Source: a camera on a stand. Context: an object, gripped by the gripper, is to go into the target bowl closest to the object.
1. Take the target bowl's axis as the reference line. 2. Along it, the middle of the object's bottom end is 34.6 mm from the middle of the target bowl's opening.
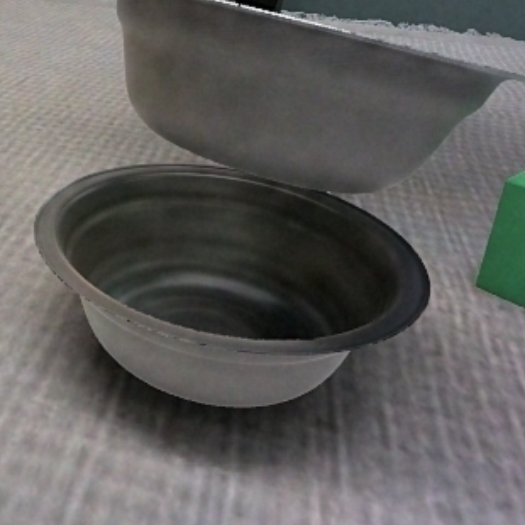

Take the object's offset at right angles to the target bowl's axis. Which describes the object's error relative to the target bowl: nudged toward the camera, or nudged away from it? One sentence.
It's nudged toward the camera.

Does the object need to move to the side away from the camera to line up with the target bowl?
Yes

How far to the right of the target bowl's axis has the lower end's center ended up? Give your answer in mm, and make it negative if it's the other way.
+6.8

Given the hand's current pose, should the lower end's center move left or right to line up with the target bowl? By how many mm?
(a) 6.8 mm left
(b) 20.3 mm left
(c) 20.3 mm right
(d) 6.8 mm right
a

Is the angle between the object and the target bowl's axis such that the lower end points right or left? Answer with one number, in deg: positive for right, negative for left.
-8.8

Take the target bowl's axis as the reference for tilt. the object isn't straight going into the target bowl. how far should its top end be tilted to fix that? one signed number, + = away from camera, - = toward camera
-10.6°
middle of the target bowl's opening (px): (220,236)
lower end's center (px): (253,156)
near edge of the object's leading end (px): (255,180)
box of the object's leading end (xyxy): [147, 123, 367, 198]
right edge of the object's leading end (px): (366,190)
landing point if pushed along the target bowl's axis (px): (239,249)
